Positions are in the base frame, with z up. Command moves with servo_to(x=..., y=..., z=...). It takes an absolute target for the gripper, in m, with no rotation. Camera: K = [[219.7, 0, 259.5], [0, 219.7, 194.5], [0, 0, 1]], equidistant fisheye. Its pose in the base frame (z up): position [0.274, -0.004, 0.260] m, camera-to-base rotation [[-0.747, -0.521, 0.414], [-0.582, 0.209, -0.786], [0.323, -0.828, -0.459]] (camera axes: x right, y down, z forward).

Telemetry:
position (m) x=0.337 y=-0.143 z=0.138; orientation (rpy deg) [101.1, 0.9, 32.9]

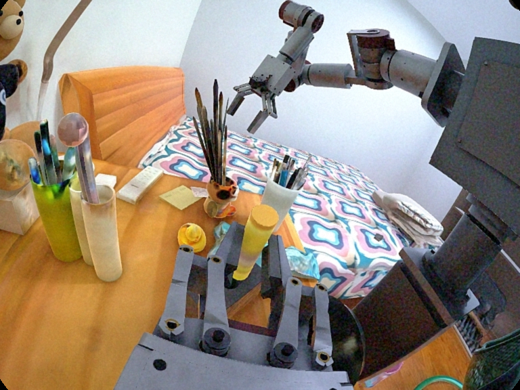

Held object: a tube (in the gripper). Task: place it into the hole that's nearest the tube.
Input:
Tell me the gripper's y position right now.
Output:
-0.143
